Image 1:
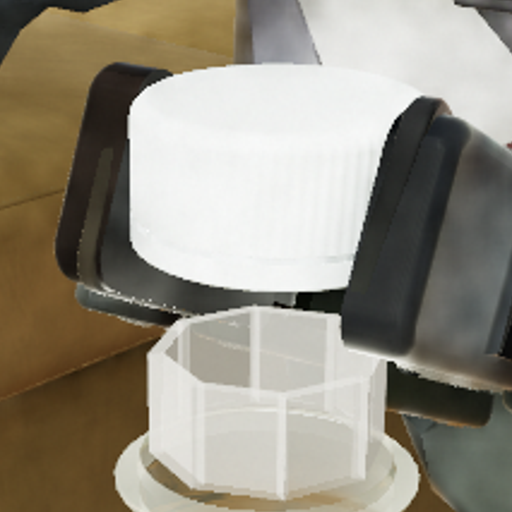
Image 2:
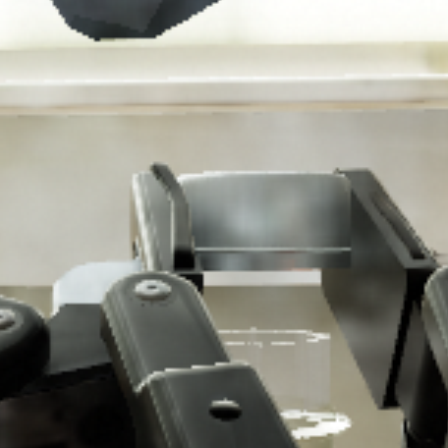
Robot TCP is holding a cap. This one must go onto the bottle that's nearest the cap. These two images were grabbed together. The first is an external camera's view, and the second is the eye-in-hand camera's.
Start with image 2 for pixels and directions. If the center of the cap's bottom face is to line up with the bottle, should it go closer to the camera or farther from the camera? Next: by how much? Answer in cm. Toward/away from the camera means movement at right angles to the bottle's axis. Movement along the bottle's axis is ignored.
Farther, 0.2 cm
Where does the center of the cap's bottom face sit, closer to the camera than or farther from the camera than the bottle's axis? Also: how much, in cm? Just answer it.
Closer, 0.2 cm
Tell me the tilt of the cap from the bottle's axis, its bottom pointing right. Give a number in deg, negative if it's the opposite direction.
+0.4
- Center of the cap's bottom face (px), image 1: (281, 238)
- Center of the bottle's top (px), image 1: (268, 348)
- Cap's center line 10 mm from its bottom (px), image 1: (282, 138)
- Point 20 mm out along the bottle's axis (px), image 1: (272, 150)
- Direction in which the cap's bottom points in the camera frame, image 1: [-0.01, 0.93, 0.36]
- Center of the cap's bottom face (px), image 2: (259, 268)
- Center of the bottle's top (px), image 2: (256, 336)
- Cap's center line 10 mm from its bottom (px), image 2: (259, 203)
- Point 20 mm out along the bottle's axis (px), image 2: (257, 208)
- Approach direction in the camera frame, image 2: [-0.01, 0.99, -0.11]
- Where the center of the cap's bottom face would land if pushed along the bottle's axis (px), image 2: (258, 338)
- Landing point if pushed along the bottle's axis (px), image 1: (279, 341)
